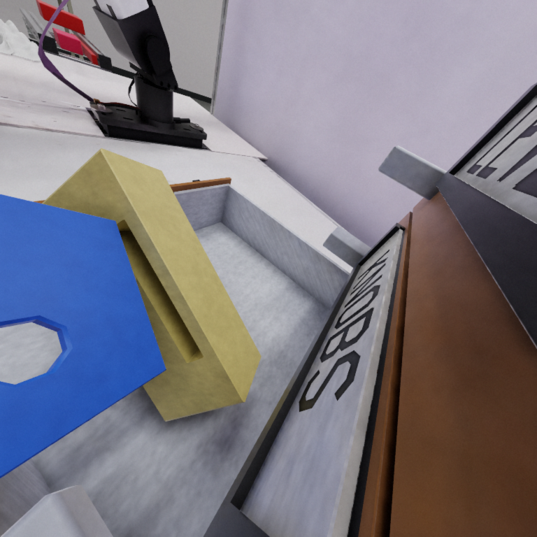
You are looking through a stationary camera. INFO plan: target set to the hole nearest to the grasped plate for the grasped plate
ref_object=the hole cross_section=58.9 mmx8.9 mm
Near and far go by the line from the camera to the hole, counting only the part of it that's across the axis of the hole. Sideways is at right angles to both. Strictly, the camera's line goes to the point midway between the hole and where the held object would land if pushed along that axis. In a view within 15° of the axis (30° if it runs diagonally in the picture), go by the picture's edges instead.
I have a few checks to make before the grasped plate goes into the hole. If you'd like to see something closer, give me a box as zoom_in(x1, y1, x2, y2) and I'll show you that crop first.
zoom_in(0, 110, 320, 430)
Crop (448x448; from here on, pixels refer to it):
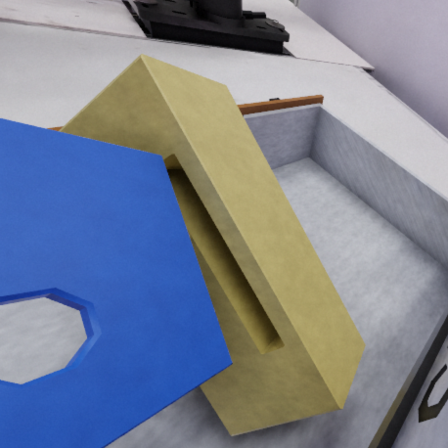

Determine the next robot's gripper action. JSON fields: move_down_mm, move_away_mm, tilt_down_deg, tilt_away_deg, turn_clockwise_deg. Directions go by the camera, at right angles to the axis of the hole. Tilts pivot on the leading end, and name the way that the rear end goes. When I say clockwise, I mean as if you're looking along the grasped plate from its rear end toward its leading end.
{"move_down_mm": 3.6, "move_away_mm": 1.8, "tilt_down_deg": 13, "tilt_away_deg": 1, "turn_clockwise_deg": 0}

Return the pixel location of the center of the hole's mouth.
[220, 259]

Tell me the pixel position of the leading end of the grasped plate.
[192, 256]

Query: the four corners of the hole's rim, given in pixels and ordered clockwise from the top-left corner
[151, 168], [173, 152], [285, 346], [261, 354]

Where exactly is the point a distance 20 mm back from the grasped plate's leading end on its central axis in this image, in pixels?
[76, 271]

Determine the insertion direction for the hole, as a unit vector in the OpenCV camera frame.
[0.20, -0.22, 0.95]

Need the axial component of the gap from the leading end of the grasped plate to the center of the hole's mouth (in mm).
8.3 mm

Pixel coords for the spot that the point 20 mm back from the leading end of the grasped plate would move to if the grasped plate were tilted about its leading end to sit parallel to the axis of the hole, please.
[86, 298]

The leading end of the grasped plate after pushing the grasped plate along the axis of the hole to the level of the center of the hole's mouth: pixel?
[219, 245]
